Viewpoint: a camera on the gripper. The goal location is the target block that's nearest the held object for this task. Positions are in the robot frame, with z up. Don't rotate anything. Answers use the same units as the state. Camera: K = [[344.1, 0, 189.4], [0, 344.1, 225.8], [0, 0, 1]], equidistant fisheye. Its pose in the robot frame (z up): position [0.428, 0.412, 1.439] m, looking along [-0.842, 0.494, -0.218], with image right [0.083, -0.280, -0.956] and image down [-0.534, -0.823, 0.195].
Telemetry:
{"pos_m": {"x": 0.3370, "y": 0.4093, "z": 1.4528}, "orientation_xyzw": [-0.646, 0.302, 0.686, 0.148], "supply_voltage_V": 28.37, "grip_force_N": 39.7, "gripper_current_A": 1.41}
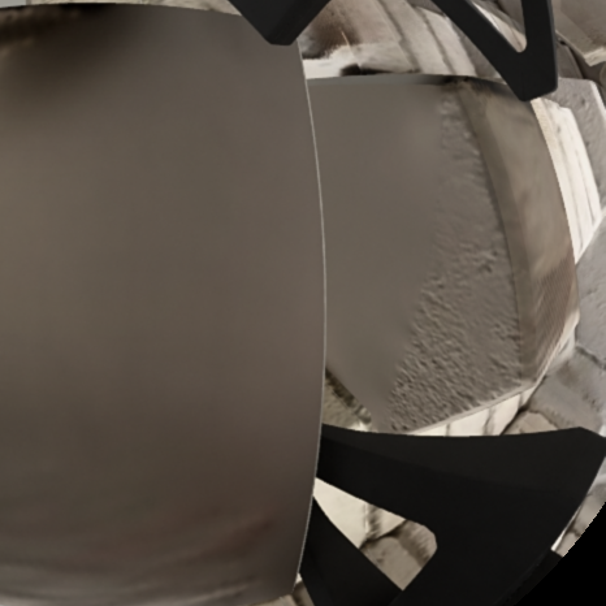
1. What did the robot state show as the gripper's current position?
{"x": 0.3370, "y": 0.4093, "z": 1.4528}
